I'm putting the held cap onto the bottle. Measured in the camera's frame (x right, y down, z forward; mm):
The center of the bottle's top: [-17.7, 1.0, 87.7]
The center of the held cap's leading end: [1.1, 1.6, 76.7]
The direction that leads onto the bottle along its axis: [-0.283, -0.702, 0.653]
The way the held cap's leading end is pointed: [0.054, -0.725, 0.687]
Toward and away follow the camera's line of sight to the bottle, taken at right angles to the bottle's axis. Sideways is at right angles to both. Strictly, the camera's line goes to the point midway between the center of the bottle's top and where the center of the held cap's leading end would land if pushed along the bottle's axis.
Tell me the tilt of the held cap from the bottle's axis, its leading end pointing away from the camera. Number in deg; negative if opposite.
+3

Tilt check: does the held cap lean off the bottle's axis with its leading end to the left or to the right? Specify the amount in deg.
19° right

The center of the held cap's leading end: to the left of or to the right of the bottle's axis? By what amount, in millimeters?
17 mm right

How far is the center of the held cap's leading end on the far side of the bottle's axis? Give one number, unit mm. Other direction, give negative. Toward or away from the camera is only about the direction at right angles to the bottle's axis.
-6
